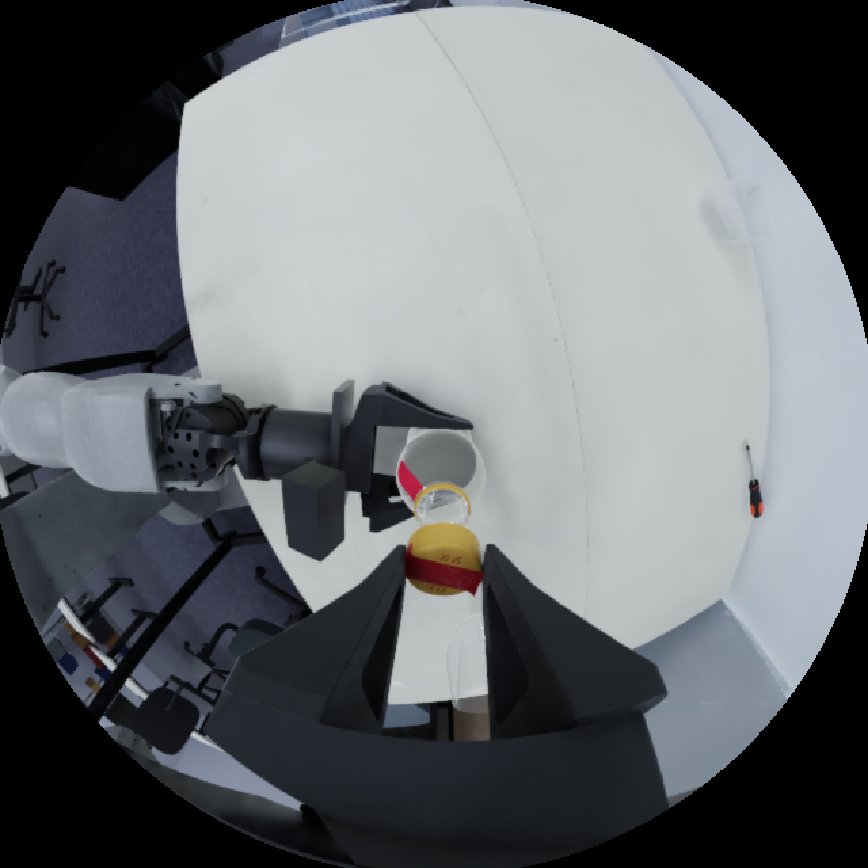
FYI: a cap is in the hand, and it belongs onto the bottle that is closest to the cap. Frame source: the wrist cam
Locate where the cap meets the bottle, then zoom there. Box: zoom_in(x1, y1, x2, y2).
zoom_in(350, 430, 520, 600)
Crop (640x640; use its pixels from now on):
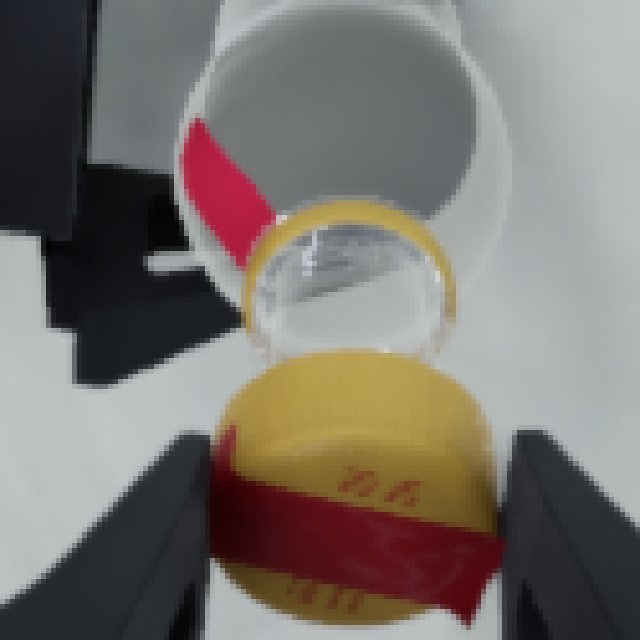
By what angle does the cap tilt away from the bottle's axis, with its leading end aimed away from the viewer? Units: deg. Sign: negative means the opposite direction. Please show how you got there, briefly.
If it were straight, the cap would be seen about 38° from end-on
It's seen about 44° from end-on
Its back end leans 44 - 38 = 6° away from the viewer, so its leading end points toward the viewer
=> -6
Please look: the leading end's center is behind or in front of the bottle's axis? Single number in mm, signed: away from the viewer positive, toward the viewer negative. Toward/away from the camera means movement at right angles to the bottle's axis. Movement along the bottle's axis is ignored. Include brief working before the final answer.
Leading end at (353, 456), bottle at (351, 353)
Gap along the axis ≈ 33.3 mm
Pushed straight on, it lands at (349, 300)
Its miss has a component of 53.2 px toward the viewer
Scale that way ≈ 6.33 px/mm
Offset = 53.2 / 6.33 = 8.4 mm
=> -8.4
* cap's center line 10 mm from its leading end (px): (352, 524)
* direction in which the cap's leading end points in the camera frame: [0.04, -0.37, 0.93]
